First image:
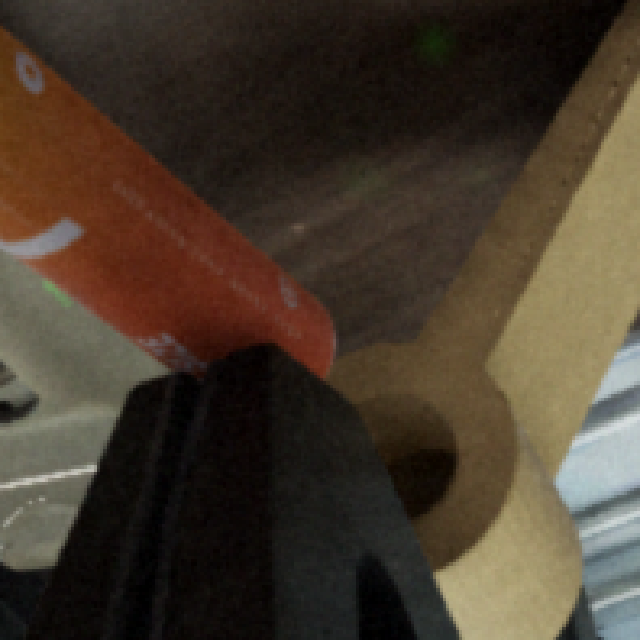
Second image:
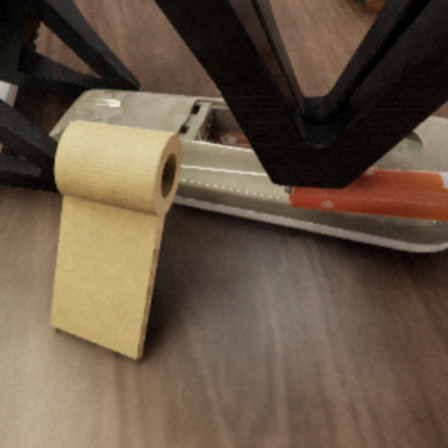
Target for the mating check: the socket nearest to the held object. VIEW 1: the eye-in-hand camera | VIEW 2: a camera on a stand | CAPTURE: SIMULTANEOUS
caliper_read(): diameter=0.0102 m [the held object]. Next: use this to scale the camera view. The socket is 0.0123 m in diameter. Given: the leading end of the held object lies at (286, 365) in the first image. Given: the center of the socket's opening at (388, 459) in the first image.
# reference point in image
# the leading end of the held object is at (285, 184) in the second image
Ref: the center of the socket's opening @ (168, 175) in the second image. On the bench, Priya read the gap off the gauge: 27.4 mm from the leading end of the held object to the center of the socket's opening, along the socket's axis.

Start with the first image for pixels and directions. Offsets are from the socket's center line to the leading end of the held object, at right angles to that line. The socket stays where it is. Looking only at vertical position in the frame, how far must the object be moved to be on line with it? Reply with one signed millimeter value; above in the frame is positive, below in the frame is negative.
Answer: +4 mm
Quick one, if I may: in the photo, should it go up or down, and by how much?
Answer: Up, 4 mm
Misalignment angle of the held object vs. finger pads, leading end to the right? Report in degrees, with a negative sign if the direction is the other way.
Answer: 1
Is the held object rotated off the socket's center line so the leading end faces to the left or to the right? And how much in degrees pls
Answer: right, 12°
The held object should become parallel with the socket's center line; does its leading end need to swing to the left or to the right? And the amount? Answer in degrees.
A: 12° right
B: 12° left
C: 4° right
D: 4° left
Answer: B
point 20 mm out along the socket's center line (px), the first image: (315, 362)
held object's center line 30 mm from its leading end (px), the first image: (31, 164)
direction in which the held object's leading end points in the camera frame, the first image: [0.51, 0.47, 0.72]
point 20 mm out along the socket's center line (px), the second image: (249, 190)
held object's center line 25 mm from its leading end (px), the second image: (418, 194)
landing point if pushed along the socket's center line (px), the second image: (168, 165)
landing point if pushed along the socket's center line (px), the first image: (391, 499)
